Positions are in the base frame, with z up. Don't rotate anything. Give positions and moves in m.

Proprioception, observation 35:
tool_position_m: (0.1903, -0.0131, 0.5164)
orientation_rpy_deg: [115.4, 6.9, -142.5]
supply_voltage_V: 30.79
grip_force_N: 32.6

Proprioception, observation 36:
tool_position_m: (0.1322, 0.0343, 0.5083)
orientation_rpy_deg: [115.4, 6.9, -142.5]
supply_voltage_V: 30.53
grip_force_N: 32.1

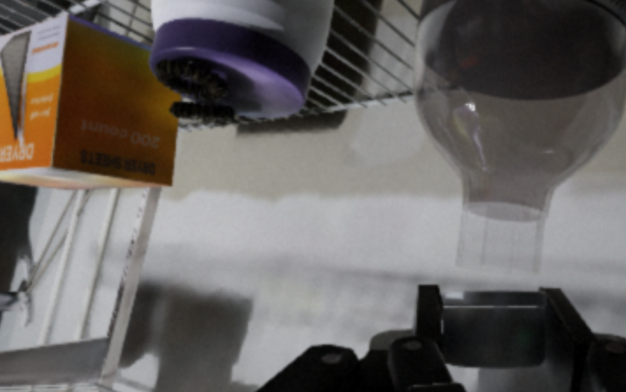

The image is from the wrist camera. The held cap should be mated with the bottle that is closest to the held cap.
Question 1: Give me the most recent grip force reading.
32.1 N
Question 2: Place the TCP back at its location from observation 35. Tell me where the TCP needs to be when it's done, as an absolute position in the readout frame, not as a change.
(0.1903, -0.0131, 0.5164)
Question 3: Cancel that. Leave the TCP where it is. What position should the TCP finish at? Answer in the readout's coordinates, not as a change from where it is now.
(0.1322, 0.0343, 0.5083)
